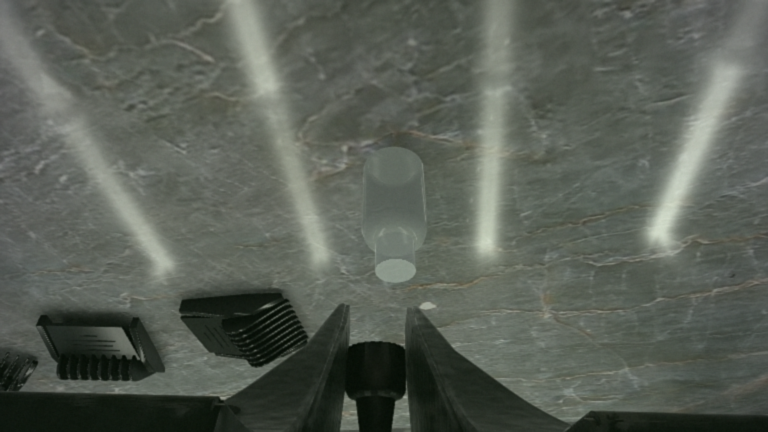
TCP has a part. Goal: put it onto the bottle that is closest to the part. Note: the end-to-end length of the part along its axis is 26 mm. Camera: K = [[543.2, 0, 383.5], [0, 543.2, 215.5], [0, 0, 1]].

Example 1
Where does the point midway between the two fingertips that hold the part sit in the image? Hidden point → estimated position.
(376, 297)
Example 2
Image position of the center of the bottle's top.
(395, 271)
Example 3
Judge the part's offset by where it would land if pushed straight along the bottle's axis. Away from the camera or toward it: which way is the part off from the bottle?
away
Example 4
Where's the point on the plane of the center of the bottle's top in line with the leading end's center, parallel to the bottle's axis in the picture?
(376, 275)
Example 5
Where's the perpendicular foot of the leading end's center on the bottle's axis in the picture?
(396, 345)
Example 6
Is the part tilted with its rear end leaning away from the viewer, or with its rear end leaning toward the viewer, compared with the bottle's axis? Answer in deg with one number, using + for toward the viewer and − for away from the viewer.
-11
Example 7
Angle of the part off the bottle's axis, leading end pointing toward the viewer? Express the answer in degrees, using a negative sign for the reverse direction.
11
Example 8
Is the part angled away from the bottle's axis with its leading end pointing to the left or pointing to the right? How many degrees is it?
0°
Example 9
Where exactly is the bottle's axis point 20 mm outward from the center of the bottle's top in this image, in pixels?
(396, 333)
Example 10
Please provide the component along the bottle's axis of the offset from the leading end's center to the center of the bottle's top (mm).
23.4 mm
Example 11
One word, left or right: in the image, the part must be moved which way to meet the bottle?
right
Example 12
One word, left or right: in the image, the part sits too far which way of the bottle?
left
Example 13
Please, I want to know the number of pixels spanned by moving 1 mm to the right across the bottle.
3.5
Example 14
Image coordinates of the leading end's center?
(375, 349)
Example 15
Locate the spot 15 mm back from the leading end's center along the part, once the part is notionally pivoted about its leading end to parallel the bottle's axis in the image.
(375, 406)
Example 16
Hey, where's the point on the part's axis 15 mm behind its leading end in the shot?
(375, 409)
